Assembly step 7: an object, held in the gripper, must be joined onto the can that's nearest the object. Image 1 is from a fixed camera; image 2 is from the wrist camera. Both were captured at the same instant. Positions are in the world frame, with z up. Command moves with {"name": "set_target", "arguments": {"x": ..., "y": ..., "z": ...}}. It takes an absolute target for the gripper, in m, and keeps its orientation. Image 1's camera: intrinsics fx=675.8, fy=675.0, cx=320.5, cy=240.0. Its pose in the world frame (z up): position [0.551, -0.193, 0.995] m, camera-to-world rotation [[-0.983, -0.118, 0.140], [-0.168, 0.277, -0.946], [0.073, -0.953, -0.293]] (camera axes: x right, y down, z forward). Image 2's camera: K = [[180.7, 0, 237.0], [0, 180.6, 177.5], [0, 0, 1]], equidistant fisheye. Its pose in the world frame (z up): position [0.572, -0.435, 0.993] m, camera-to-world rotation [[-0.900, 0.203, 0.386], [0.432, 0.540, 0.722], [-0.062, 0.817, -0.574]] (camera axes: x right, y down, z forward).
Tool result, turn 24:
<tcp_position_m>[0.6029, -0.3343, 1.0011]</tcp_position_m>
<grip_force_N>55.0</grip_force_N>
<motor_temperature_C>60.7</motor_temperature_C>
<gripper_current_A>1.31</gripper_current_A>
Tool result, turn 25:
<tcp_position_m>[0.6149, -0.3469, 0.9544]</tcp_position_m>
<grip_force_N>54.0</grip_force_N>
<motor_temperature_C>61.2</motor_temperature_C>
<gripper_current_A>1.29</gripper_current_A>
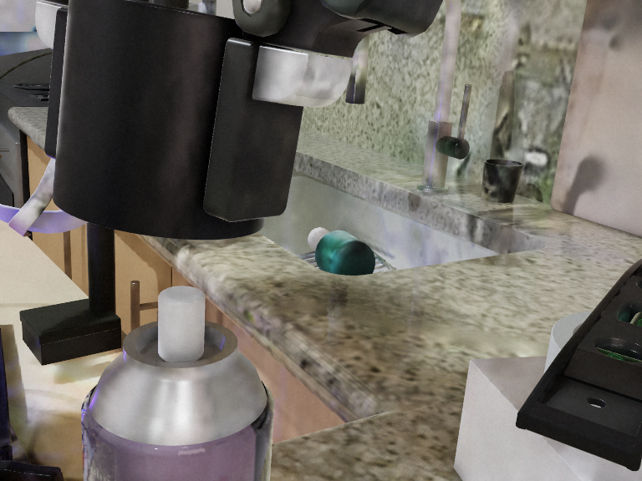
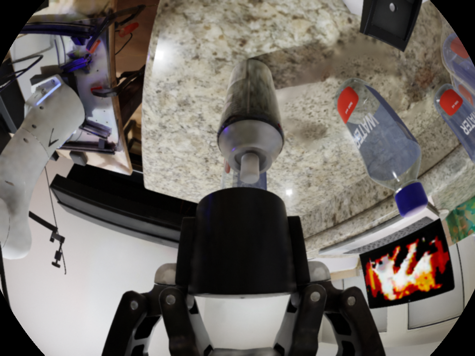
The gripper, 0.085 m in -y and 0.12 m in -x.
{"name": "set_target", "arguments": {"x": 0.4949, "y": -0.4319, "z": 0.9544}}
